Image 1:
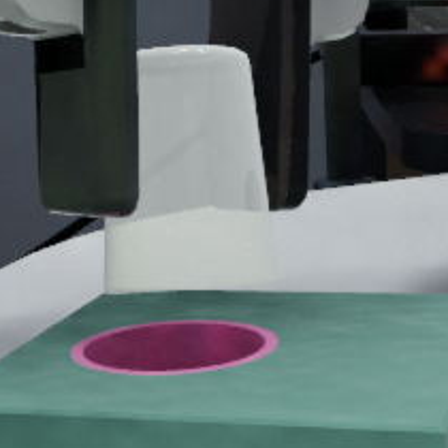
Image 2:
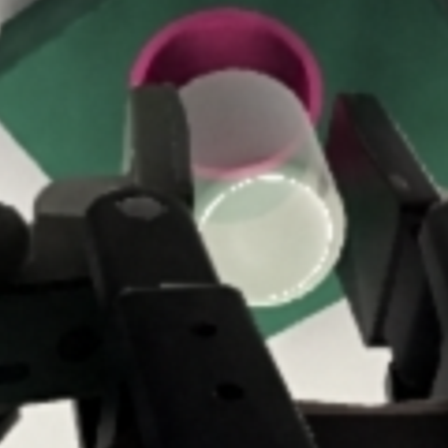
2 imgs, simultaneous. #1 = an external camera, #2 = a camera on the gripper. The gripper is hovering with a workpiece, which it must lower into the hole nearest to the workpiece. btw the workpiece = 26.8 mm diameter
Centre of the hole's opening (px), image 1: [174, 345]
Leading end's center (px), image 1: [191, 289]
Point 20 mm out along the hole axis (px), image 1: [166, 220]
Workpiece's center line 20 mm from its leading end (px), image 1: [183, 158]
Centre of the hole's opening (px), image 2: [225, 97]
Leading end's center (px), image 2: [231, 148]
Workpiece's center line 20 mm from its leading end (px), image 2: [249, 194]
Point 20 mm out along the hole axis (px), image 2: [225, 159]
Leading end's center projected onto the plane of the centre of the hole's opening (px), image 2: [231, 119]
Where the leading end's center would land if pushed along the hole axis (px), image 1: [194, 349]
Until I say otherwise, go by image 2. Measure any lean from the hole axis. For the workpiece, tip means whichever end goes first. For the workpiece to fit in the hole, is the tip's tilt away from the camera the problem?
Yes
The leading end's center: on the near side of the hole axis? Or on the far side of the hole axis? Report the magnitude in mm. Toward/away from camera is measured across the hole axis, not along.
4 mm to the far side
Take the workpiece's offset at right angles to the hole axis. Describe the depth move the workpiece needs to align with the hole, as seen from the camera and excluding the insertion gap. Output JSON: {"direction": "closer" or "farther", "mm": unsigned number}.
{"direction": "closer", "mm": 4}
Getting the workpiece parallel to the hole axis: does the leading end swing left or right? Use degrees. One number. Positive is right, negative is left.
8
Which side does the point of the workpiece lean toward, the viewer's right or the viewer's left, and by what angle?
The viewer's left, 8°
